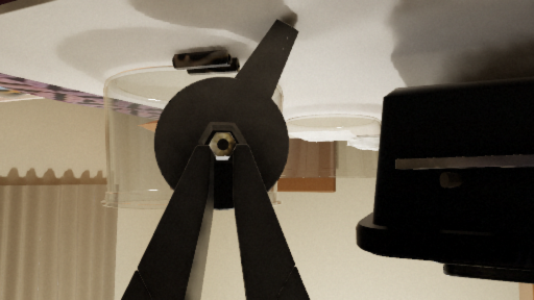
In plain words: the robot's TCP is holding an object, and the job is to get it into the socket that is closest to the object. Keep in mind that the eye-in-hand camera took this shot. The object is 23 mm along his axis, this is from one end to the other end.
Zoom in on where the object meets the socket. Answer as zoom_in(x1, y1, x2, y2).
zoom_in(160, 100, 270, 210)
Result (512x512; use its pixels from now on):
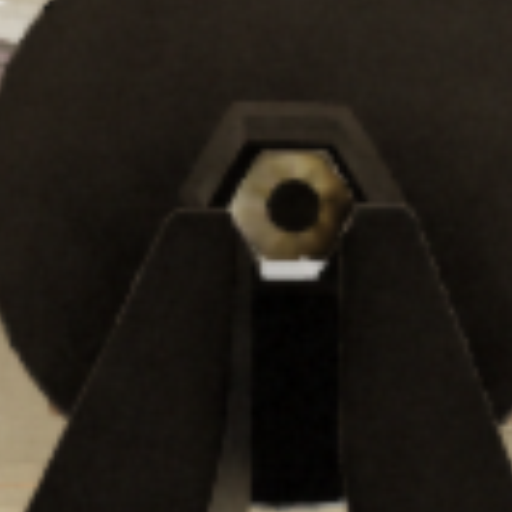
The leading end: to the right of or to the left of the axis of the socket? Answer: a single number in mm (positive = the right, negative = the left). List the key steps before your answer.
Leading end at [288, 232], socket at [293, 197]
Gap along the axis ≈ 4.1 mm
Pushed straight in, it lands at [288, 237]
Its miss has a component of 4.7 px to the left
Scale that way ≈ 15.82 px/mm
Offset = 4.7 / 15.82 = 0.3 mm
Answer: -0.3
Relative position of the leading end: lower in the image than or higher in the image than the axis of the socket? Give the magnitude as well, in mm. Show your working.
Leading end at [288, 232], socket at [293, 197]
Gap along the axis ≈ 4.1 mm
Pushed straight in, it lands at [288, 237]
Its miss has a component of 40.3 px toward the bottom of the picture
Scale that way ≈ 15.69 px/mm
Offset = 40.3 / 15.69 = 2.6 mm
Answer: 2.6 mm lower
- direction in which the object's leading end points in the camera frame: [-0.12, 0.06, 0.99]
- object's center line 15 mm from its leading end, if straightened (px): [291, 213]
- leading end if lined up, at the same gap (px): [293, 191]
